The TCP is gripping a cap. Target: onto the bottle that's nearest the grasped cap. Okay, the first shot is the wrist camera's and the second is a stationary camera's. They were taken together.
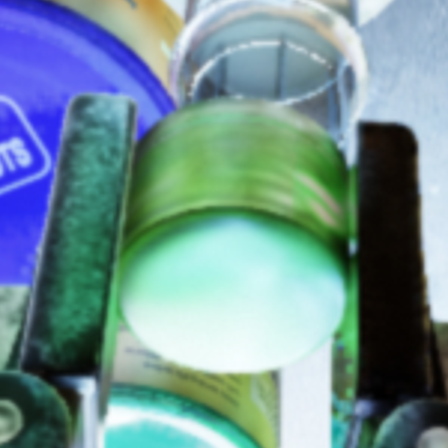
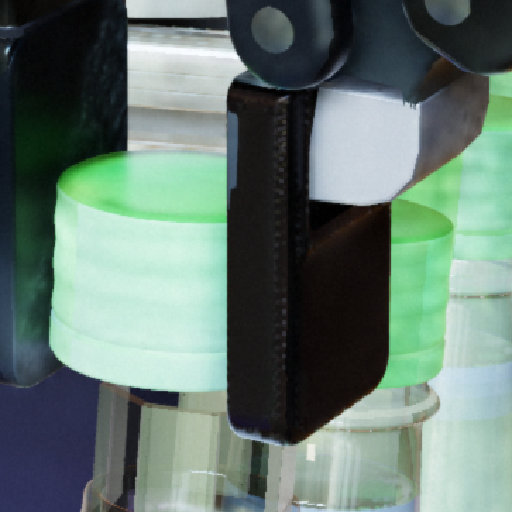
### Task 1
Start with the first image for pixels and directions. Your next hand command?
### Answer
Tilt the cap's back end 4.0 deg towards the camera, pivoting on its leading end. Move the cap 3.0 mm right. Then guide it straight on.
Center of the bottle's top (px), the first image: (265, 166)
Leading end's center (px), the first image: (238, 182)
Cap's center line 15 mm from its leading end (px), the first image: (231, 277)
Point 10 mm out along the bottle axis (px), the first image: (262, 221)
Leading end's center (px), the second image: (177, 350)
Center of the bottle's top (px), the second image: (201, 387)
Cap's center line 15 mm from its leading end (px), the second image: (183, 208)
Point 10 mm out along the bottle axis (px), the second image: (208, 291)
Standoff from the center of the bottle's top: 3.3 mm
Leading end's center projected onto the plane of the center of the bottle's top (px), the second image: (175, 382)
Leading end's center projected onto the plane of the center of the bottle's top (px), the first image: (239, 165)

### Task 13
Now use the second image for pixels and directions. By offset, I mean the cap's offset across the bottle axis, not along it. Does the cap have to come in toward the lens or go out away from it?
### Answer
in

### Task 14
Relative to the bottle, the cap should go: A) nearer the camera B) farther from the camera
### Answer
A
